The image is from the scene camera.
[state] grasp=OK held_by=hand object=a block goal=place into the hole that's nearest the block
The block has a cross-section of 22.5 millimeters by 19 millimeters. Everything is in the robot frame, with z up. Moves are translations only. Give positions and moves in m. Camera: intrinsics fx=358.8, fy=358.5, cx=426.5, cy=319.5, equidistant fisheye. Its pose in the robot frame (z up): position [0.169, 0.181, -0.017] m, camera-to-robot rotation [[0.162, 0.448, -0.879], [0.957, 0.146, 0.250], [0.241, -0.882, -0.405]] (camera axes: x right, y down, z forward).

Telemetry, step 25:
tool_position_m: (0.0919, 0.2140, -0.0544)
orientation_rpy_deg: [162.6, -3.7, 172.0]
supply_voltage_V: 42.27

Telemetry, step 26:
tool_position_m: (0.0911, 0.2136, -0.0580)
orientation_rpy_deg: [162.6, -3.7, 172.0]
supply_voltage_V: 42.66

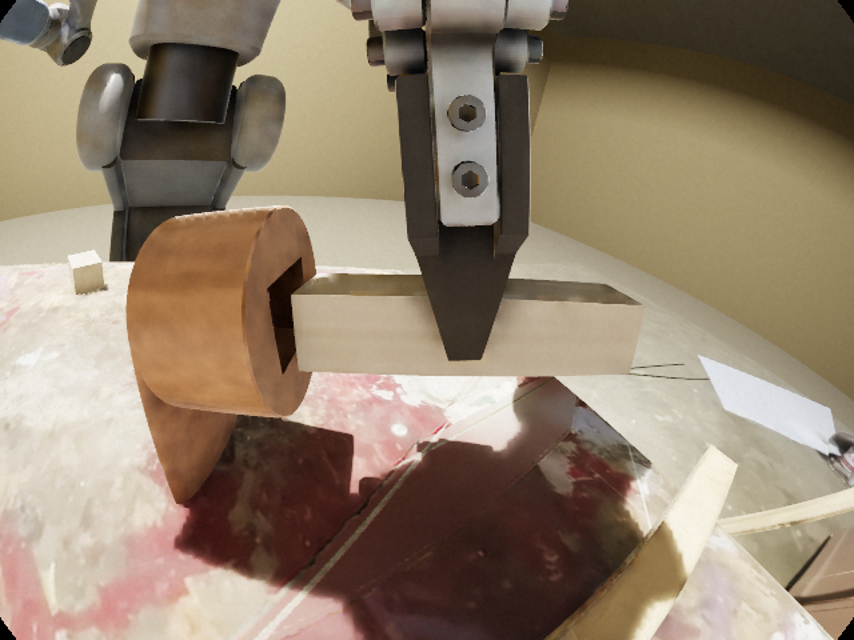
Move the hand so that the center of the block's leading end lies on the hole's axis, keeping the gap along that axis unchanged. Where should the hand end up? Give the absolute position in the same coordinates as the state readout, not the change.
(0.0859, 0.2144, -0.0584)

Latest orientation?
[162.6, -3.7, 172.0]

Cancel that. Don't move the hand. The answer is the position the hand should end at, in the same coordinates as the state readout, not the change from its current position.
(0.0911, 0.2136, -0.0580)
